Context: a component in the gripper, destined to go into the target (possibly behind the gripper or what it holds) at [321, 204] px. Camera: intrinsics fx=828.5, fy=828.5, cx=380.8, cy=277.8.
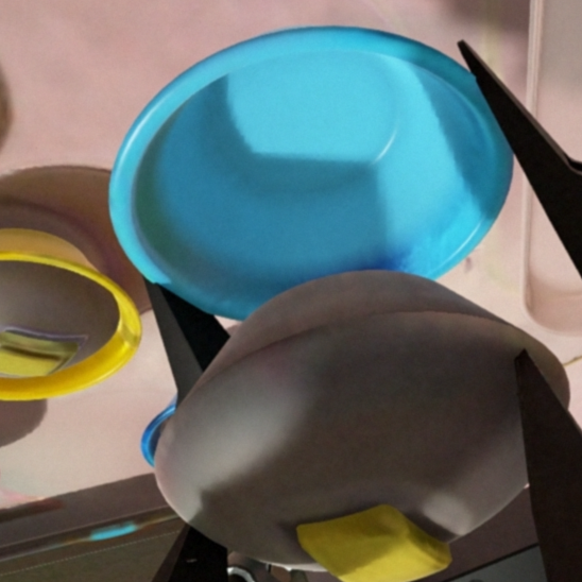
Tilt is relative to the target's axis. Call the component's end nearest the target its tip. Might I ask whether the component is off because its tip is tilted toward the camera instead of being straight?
No
